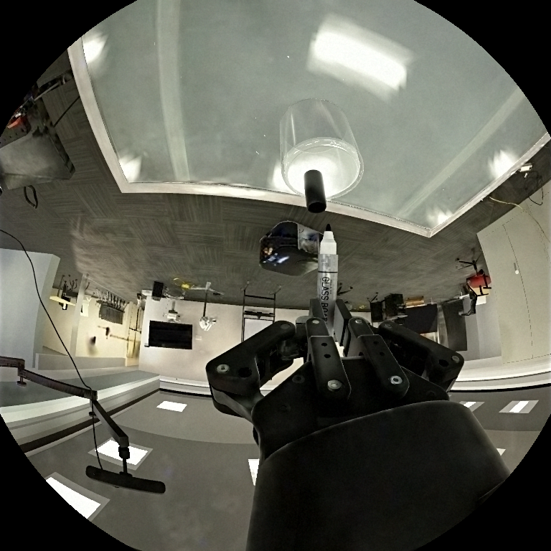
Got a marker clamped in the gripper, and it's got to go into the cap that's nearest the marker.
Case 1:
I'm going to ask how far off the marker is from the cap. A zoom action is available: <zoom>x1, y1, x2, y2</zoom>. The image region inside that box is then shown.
<zoom>270, 190, 370, 290</zoom>
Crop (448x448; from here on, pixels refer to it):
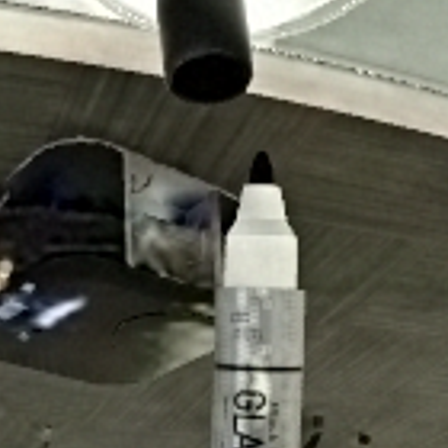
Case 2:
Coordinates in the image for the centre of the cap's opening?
[209, 79]
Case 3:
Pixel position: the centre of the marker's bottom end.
[261, 151]
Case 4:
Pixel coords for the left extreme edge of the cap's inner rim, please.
[172, 83]
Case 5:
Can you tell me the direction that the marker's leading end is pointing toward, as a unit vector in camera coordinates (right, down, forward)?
[0.02, -1.00, -0.08]
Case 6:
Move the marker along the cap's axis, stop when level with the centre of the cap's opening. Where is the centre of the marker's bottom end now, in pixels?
[253, 88]
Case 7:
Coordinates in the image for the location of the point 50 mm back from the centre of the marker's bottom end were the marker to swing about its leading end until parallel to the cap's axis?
[287, 425]
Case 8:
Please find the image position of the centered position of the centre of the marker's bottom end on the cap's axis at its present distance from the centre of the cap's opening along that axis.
[215, 141]
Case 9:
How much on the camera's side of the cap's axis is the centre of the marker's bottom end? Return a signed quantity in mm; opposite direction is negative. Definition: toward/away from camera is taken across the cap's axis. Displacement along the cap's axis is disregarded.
-4.1
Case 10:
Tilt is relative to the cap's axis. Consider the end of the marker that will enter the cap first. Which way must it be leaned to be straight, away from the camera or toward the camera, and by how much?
Away from the camera, 24°
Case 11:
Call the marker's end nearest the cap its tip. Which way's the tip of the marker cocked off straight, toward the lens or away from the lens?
Toward
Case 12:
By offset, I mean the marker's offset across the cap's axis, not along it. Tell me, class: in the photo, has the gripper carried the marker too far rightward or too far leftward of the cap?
It has carried it too far rightward.
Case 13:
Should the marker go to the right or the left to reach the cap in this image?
The left
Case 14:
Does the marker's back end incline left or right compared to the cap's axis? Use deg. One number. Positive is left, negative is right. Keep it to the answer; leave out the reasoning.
6
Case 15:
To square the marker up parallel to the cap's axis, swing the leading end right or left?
Left
